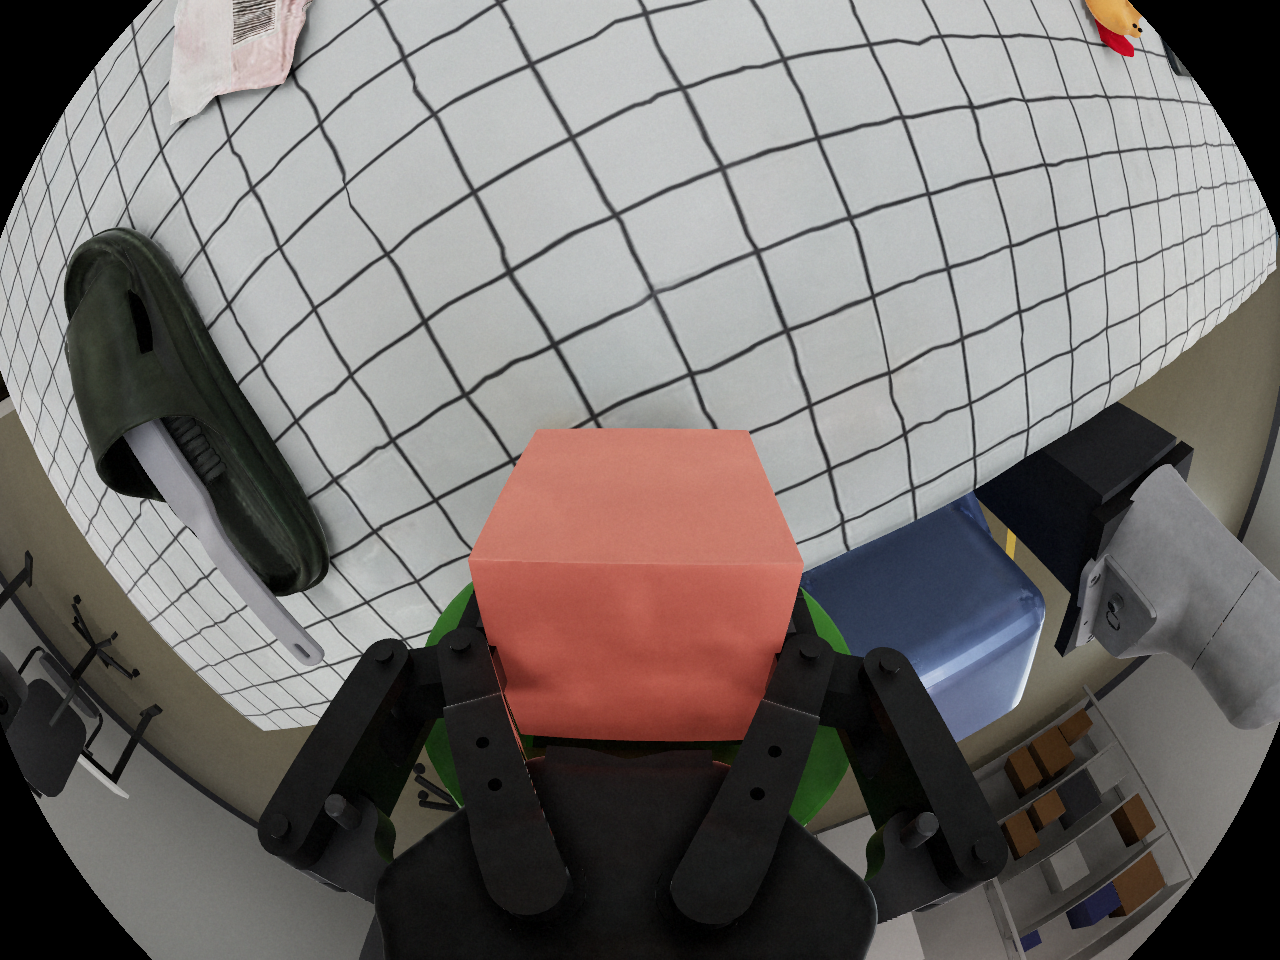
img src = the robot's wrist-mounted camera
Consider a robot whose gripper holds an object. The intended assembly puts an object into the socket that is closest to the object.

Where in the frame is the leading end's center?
[638, 655]

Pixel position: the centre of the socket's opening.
[642, 657]

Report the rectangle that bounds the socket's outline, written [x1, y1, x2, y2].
[525, 585, 766, 747]

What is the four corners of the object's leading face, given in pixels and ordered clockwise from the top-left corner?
[556, 586], [727, 588], [751, 740], [520, 735]

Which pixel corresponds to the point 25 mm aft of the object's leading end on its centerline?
[637, 603]

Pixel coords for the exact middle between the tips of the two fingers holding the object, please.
[638, 572]

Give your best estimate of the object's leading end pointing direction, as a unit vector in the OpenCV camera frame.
[0.01, 0.88, 0.48]

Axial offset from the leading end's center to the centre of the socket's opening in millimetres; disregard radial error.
2.1 mm

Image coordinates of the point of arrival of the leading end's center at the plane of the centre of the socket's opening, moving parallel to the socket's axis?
[638, 659]

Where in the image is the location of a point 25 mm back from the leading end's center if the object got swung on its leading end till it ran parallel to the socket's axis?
[642, 603]

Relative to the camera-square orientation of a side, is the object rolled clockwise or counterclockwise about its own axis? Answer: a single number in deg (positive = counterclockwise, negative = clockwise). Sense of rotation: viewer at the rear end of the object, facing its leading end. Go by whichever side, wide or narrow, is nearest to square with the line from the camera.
-3

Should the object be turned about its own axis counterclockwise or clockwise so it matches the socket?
Counterclockwise

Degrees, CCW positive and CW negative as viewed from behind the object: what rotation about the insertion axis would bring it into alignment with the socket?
4°

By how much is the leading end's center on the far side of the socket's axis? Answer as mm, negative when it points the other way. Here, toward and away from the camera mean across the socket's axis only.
-1.0

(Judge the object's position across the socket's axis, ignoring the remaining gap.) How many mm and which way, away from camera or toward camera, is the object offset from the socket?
1.0 mm toward the camera.

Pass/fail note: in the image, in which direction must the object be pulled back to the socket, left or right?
Right

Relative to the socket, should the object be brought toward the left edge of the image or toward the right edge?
It should be brought toward the right edge.

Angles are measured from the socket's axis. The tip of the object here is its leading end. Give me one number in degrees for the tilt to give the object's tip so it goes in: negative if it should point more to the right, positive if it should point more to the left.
+3°

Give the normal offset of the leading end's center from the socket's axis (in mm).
1.6
